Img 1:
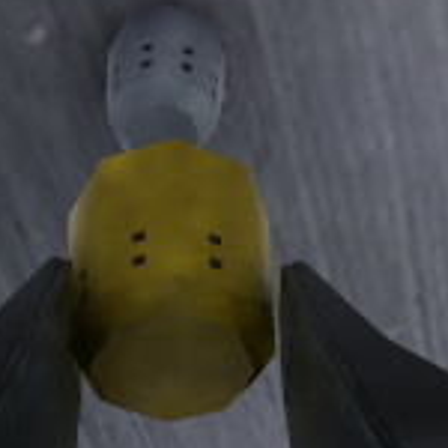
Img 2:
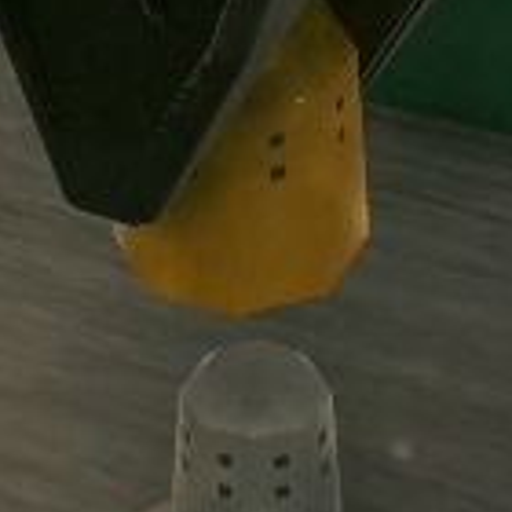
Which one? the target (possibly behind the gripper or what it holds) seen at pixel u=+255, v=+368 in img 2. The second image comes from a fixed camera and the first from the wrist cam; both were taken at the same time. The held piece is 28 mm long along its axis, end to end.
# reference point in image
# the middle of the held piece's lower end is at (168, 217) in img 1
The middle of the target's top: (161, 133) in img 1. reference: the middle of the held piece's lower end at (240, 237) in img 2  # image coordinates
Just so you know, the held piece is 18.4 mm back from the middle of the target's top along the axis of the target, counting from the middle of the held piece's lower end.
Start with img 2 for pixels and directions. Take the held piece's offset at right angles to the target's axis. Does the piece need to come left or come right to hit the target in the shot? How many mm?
Right, 1.4 mm
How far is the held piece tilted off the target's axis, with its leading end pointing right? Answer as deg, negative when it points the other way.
1
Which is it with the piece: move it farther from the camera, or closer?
Move it farther from the camera, 1.3 mm.
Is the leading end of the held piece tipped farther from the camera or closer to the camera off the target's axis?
Farther
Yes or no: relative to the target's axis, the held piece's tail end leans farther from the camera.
No
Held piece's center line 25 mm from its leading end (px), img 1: (172, 351)
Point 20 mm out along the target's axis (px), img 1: (154, 224)
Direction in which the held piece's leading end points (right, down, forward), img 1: [-0.05, -0.56, 0.83]
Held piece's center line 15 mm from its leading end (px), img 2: (237, 124)
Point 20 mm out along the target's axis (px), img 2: (254, 217)
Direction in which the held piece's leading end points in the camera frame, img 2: [0.06, 0.79, 0.61]
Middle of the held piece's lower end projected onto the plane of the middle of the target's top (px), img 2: (242, 375)
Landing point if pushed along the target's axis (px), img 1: (174, 134)
